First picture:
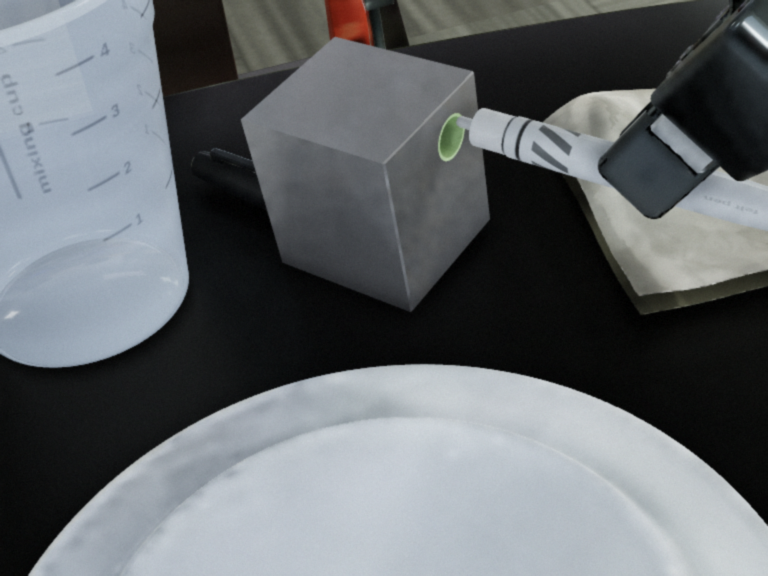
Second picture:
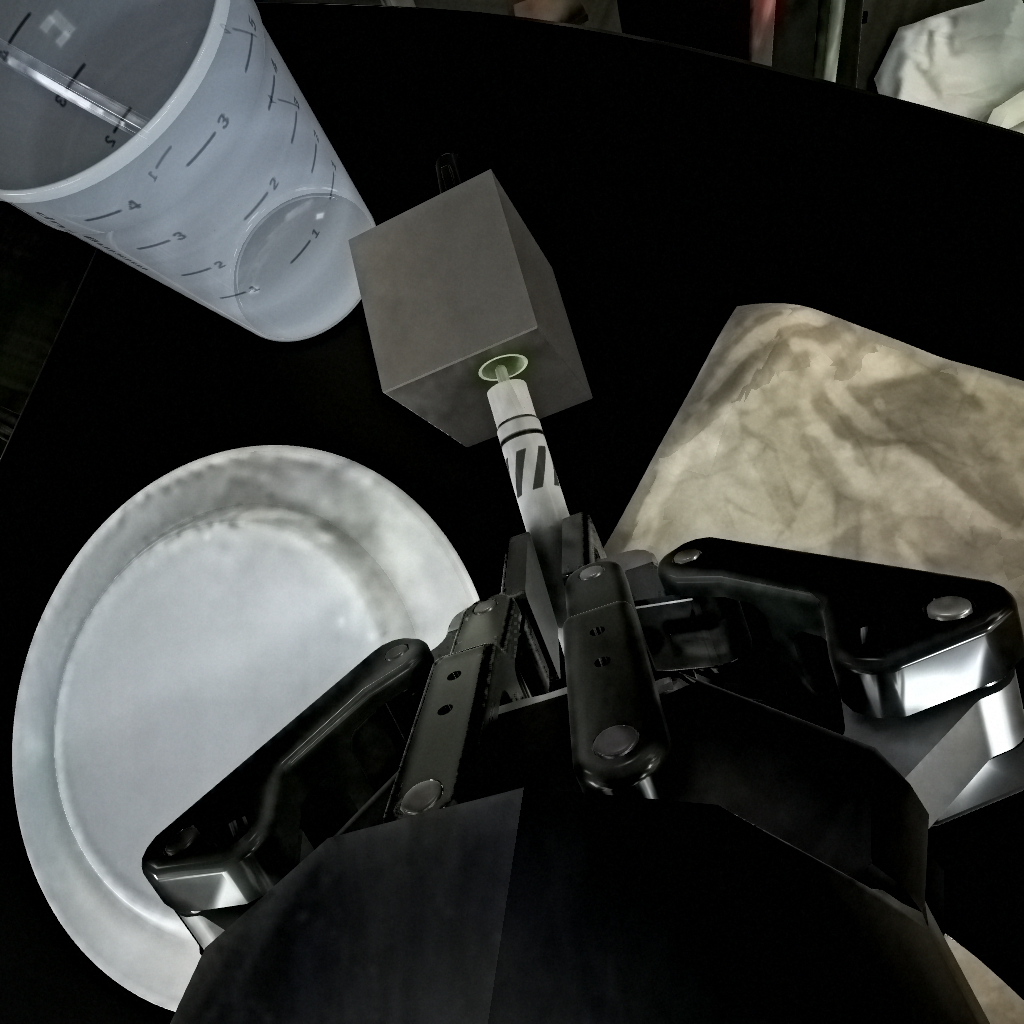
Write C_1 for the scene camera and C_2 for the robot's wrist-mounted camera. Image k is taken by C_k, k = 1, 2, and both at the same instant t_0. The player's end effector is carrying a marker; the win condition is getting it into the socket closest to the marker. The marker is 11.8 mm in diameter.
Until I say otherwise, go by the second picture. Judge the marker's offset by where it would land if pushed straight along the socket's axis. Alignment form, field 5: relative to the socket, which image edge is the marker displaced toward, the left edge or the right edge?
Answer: Left edge

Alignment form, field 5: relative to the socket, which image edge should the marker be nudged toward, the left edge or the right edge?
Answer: Right edge

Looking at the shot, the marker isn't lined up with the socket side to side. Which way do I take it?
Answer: Right

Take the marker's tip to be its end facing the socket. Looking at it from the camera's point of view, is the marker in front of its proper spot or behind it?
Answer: front

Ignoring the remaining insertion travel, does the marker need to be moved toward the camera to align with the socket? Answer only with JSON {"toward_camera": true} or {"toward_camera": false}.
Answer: {"toward_camera": false}
